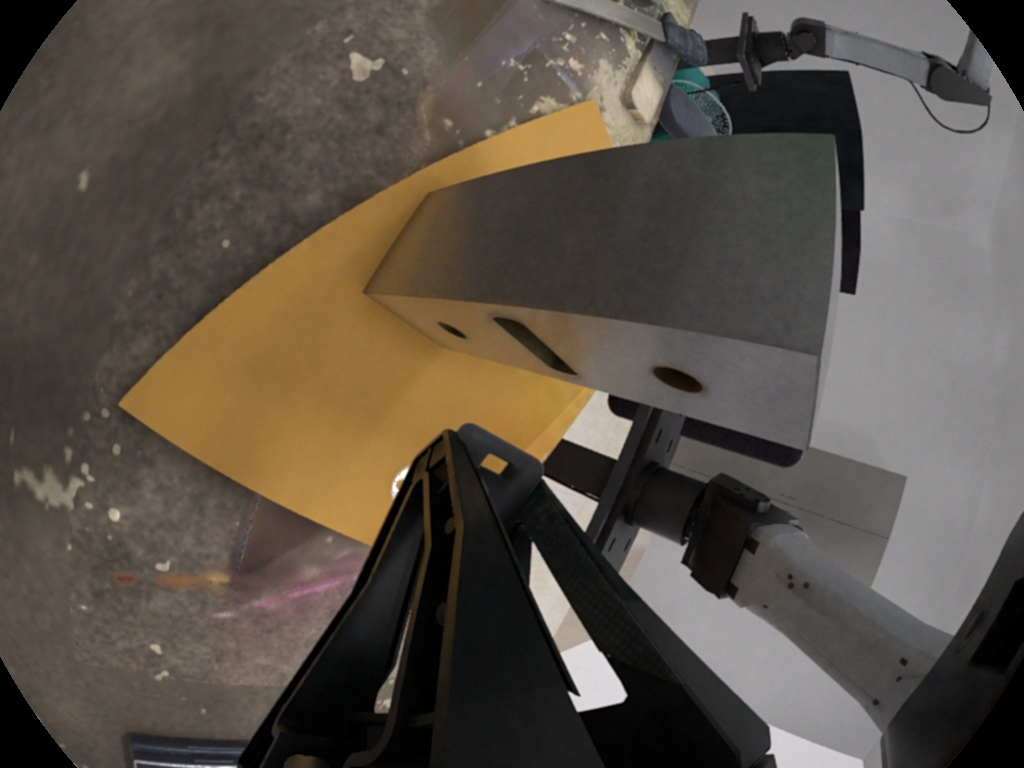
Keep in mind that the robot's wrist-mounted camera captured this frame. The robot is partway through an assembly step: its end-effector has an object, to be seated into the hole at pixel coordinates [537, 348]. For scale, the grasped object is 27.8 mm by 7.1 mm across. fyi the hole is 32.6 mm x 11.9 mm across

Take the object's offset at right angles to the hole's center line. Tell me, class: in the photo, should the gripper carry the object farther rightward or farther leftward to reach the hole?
It should carry it farther leftward.
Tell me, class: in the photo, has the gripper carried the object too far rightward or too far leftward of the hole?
It has carried it too far rightward.
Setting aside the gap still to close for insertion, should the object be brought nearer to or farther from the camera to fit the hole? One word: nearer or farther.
farther
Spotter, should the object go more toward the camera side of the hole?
No
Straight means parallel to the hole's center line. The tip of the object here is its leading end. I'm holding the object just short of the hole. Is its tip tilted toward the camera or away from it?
Toward the camera.
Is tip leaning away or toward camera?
toward
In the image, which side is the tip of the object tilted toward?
Right
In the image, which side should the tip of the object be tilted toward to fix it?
Left
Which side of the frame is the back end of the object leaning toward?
Left
